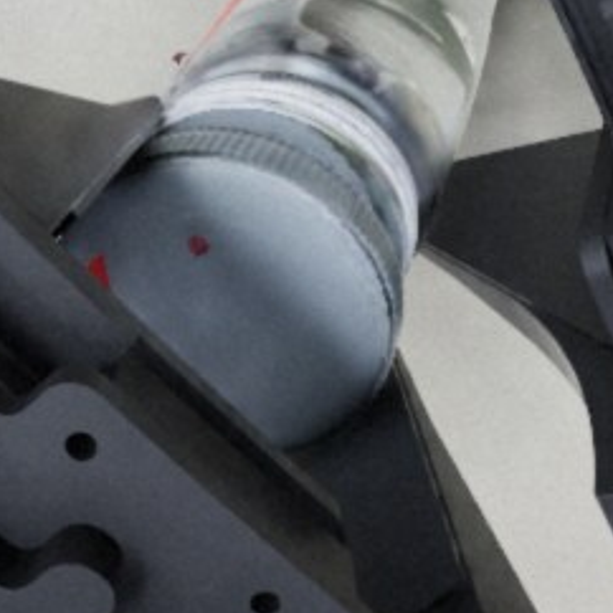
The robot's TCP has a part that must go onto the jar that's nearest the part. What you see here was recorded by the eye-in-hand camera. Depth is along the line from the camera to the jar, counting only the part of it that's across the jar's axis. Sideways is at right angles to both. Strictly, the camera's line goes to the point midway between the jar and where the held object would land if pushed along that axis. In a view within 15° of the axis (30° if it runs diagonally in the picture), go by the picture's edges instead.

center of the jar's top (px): (261, 232)
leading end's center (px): (233, 285)
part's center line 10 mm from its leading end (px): (215, 318)
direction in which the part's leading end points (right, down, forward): [0.27, -0.45, 0.85]
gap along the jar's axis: 6.7 mm
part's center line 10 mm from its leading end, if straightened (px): (212, 326)
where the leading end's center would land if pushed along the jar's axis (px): (247, 258)
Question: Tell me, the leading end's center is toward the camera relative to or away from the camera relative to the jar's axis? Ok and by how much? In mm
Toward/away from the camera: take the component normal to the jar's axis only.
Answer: away, 6.2 mm
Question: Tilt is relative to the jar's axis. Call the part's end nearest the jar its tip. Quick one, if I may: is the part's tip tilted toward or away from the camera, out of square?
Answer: Away
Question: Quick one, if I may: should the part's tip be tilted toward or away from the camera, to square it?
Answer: Toward
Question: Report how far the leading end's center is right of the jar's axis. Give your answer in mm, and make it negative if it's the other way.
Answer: -0.1
